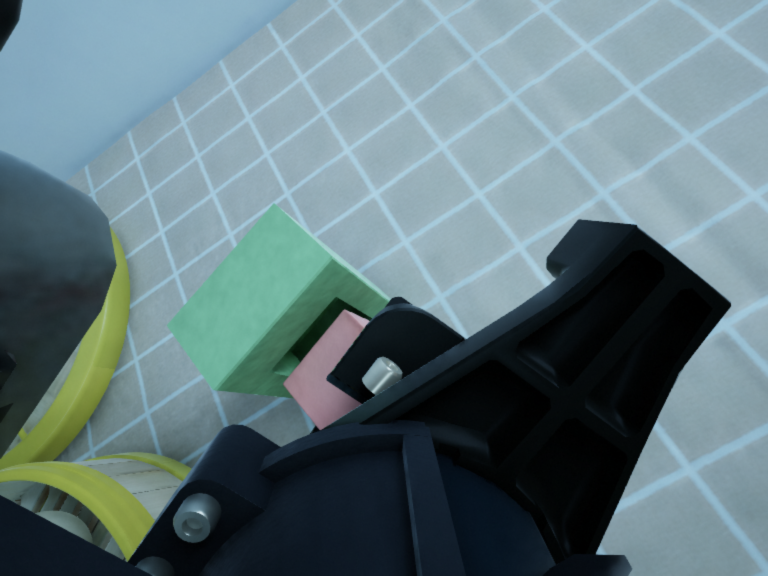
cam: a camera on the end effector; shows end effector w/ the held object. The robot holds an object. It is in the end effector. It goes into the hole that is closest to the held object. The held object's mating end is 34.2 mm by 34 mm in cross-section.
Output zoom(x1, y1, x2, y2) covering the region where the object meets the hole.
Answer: zoom(190, 240, 420, 470)
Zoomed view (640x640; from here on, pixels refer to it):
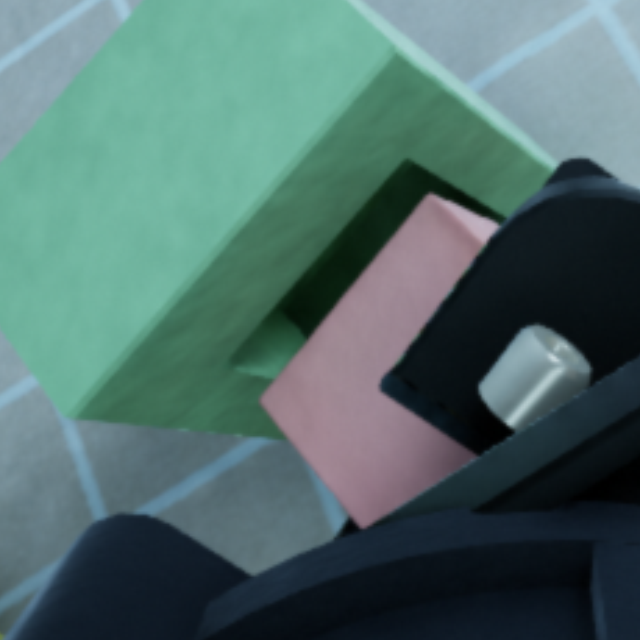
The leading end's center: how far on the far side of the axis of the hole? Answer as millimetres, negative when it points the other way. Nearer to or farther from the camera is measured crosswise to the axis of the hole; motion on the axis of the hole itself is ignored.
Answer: -1.7
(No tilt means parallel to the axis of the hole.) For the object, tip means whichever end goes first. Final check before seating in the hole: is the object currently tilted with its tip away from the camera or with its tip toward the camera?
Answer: It is tilted with its tip 2° away from the camera.
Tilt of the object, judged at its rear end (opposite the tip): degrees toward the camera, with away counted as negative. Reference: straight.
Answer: 2°
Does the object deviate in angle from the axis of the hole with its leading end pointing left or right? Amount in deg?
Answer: 0°
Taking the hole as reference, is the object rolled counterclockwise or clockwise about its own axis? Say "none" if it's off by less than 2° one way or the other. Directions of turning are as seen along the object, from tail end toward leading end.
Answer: Counterclockwise
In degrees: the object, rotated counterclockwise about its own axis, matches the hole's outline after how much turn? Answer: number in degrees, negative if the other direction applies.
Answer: -3
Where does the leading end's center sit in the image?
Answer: (406, 313)
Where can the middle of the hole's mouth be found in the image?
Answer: (377, 286)
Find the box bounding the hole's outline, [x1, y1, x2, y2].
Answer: [219, 157, 507, 393]
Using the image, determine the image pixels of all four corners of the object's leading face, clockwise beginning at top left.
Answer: (427, 189), (536, 239), (389, 414), (253, 400)
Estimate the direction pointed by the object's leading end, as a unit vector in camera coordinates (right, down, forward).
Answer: [-0.67, -0.59, 0.46]
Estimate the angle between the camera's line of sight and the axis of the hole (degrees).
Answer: 64
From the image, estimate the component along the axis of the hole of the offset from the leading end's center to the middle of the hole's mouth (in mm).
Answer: 6.8
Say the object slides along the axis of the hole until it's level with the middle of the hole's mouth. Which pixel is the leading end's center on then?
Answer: (375, 280)
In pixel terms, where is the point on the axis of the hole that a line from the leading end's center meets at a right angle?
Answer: (407, 319)
